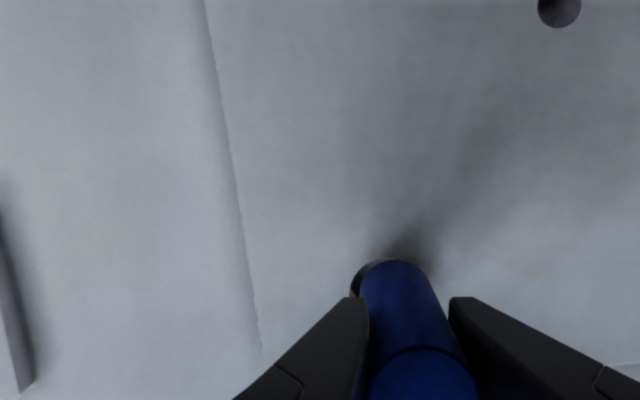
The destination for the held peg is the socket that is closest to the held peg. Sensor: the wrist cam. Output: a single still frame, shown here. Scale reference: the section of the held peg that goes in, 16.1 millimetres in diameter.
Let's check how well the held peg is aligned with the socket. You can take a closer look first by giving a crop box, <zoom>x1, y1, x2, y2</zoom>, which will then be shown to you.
<zoom>220, 110, 510, 400</zoom>
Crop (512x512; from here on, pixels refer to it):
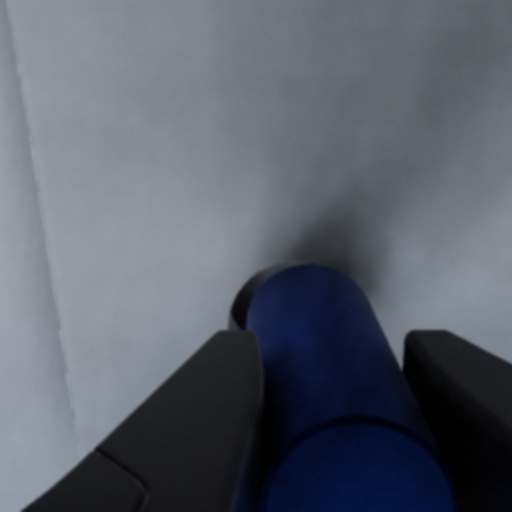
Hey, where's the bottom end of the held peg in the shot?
(310, 323)
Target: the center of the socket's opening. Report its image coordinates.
(294, 325)
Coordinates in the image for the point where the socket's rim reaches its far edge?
(309, 385)
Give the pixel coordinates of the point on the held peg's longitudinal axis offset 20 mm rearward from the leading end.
(325, 380)
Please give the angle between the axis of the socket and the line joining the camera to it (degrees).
19°
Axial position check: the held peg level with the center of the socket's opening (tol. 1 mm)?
no
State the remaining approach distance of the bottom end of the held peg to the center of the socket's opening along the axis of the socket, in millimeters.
5.7 mm
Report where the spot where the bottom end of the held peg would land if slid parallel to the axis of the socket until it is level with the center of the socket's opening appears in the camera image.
(306, 309)
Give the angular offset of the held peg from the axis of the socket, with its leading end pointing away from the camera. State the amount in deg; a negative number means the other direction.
1
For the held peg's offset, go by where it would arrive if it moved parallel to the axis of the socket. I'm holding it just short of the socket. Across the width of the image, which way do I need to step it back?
To the left.
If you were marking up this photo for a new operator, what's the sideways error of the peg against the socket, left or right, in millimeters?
Right, 2.0 mm
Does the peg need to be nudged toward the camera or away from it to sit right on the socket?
Away from it
